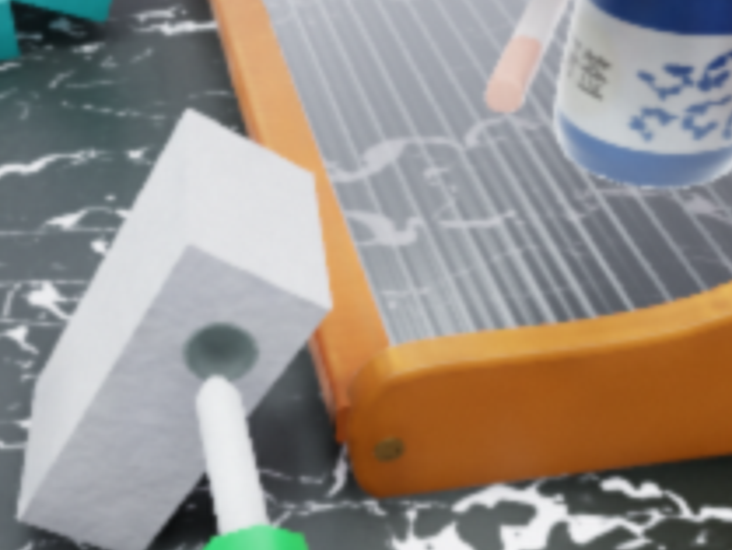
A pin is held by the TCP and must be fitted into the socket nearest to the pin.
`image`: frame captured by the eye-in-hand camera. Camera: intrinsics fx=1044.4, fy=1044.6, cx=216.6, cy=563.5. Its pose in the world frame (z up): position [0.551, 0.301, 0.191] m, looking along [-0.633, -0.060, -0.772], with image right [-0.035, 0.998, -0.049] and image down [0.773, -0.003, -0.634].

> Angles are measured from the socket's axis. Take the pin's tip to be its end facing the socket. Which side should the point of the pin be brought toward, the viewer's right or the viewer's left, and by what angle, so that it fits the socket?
The viewer's right, 7°

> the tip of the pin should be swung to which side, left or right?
right
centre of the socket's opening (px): (220, 353)

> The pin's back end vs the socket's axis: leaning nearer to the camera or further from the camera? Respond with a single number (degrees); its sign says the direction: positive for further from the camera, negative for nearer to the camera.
0

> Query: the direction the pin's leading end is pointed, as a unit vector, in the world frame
[-0.99, -0.17, 0.00]

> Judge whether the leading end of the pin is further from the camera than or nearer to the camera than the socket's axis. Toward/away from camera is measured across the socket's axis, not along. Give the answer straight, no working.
nearer

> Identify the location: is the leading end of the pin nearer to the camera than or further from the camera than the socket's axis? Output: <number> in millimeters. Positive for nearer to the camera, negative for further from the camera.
+4.1
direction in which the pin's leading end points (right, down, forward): [-0.13, -0.76, 0.63]
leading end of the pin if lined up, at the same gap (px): (222, 402)
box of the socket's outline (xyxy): [187, 326, 253, 379]
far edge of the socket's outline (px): (221, 379)

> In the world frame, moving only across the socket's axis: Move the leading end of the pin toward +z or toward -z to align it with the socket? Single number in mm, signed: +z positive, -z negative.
-4.1

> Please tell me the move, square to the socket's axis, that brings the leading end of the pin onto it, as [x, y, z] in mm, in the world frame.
[-0.1, 1.1, -4.1]
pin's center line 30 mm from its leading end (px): (239, 505)
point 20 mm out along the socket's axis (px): (222, 424)
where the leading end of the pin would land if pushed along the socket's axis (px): (213, 336)
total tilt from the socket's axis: 7°
